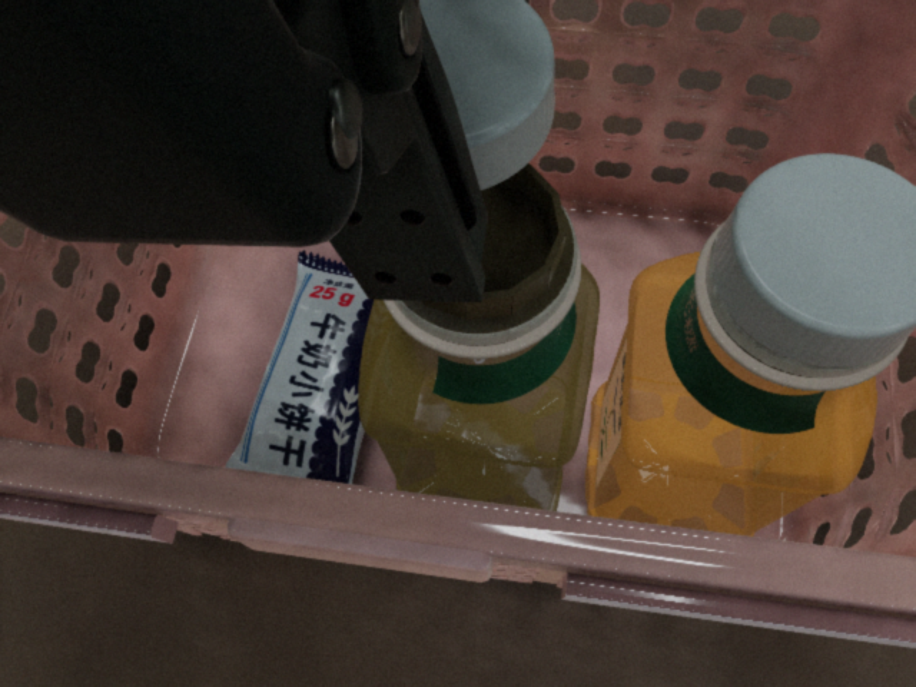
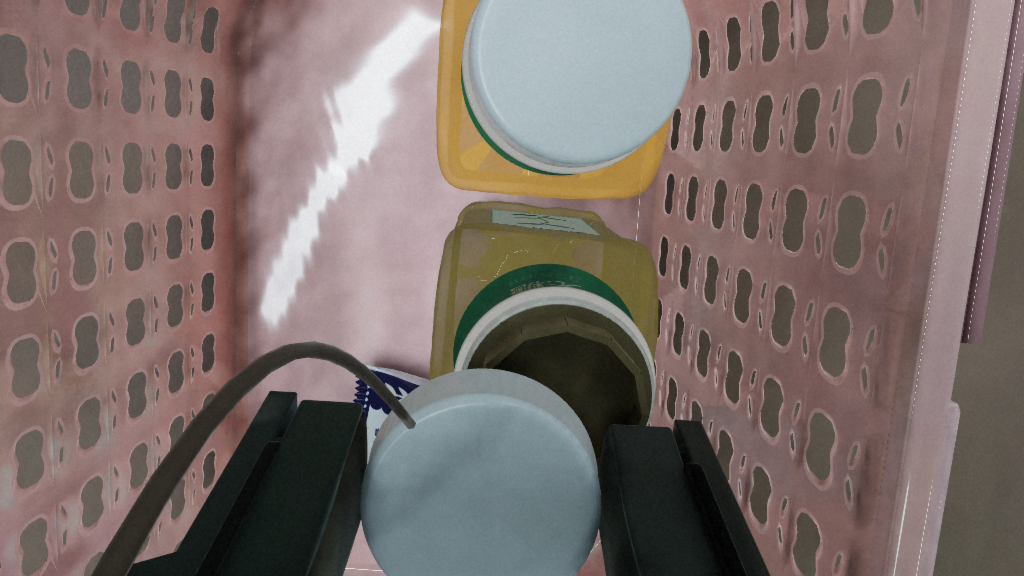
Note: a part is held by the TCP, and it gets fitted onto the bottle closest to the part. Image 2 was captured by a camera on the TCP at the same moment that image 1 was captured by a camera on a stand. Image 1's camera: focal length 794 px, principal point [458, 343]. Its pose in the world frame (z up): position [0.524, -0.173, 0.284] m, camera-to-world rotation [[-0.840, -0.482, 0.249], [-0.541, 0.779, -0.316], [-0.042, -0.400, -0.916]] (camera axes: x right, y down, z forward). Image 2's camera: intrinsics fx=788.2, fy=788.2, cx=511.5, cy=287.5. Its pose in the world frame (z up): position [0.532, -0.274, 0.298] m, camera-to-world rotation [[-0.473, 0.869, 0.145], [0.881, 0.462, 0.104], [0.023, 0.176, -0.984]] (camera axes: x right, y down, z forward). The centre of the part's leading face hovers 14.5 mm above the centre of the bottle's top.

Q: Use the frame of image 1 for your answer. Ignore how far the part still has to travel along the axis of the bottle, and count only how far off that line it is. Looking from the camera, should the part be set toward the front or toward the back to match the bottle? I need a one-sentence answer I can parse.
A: It should be set toward the front.
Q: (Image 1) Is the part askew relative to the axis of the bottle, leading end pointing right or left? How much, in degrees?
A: 1° right
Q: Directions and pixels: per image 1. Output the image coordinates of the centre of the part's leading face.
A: [445, 107]
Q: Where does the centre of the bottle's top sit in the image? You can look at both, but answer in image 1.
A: [477, 222]
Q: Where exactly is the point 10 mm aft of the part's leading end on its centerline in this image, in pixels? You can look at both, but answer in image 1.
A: [440, 66]
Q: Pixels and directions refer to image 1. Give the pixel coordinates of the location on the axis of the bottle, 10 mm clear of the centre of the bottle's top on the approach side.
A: [476, 191]
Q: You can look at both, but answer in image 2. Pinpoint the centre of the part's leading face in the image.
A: [482, 477]
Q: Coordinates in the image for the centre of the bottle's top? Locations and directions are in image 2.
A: [561, 411]
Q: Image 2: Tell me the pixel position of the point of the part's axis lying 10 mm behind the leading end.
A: [481, 504]
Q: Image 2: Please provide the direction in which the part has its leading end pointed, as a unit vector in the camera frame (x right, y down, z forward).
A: [-0.01, -0.19, 0.98]
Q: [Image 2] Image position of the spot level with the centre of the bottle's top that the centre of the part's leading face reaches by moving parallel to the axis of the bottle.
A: [483, 445]
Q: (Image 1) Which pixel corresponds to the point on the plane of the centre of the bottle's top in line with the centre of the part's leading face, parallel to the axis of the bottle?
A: [449, 157]
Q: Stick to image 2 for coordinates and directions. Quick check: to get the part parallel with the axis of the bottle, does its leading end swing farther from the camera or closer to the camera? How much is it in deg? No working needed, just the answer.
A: 1° farther
